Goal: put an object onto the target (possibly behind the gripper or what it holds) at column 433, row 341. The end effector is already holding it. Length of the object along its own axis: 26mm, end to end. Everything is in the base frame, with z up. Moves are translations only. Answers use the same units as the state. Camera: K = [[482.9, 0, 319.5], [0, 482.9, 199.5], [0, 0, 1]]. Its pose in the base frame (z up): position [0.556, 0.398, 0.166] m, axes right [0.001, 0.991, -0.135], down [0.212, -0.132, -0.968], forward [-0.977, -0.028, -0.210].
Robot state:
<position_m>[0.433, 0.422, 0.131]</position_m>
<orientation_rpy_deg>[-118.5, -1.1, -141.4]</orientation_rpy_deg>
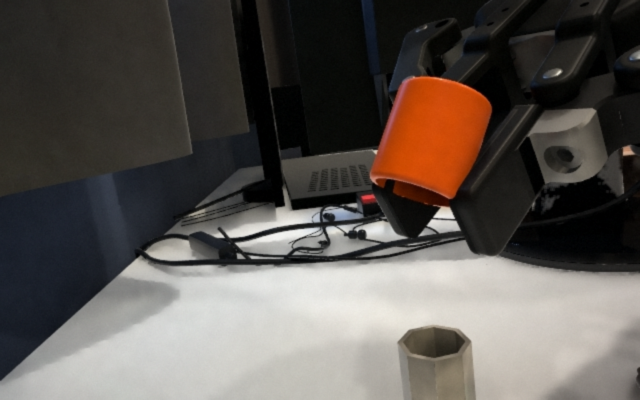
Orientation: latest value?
[-118.5, -1.1, -141.4]

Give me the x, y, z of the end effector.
[0.433, 0.422, 0.131]

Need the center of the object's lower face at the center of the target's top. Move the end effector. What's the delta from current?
[0.002, 0.001, -0.041]

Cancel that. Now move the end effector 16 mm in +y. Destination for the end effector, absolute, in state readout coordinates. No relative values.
[0.433, 0.438, 0.131]
